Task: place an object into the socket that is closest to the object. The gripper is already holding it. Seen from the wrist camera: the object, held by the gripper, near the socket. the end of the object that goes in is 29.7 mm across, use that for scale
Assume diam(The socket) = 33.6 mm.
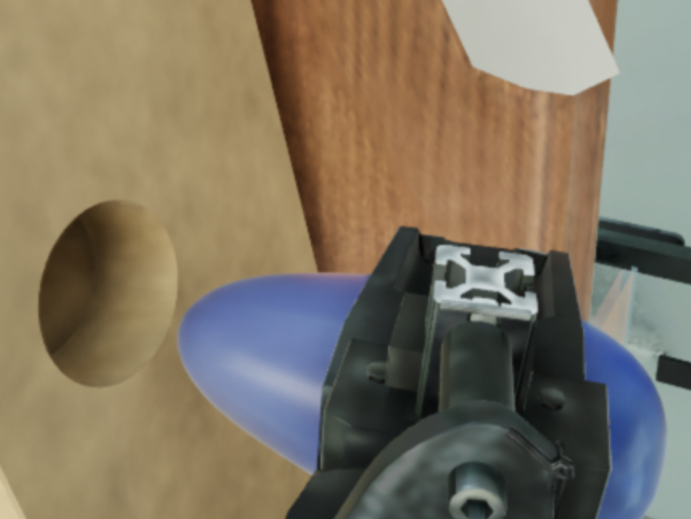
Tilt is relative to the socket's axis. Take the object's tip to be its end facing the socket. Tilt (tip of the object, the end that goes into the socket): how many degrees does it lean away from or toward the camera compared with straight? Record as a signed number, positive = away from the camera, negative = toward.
-12°

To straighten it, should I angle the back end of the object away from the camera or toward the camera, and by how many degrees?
Toward the camera, 12 degrees

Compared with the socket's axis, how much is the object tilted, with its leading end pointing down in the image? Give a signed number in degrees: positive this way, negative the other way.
-6

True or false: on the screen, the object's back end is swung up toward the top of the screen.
False

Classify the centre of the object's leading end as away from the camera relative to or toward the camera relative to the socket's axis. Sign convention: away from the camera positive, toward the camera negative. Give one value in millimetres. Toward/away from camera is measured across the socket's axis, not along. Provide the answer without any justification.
+2.5

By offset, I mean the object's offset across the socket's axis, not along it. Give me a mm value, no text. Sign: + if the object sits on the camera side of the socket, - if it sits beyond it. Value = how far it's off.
-2.5

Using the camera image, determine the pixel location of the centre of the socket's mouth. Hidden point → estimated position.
(113, 293)

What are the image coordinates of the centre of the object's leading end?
(184, 325)

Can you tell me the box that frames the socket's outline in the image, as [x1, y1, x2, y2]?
[38, 200, 177, 387]

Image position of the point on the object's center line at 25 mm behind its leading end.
(316, 365)

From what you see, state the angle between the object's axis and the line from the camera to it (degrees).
63°

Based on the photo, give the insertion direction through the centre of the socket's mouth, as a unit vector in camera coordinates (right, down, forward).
[-0.87, -0.09, 0.49]

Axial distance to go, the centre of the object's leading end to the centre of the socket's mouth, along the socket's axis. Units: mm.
14.9 mm

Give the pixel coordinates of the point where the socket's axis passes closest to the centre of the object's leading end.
(178, 304)

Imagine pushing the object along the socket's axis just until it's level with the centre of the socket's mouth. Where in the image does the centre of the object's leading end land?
(119, 313)

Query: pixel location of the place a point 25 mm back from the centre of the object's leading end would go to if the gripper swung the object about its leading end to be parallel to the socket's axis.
(305, 347)
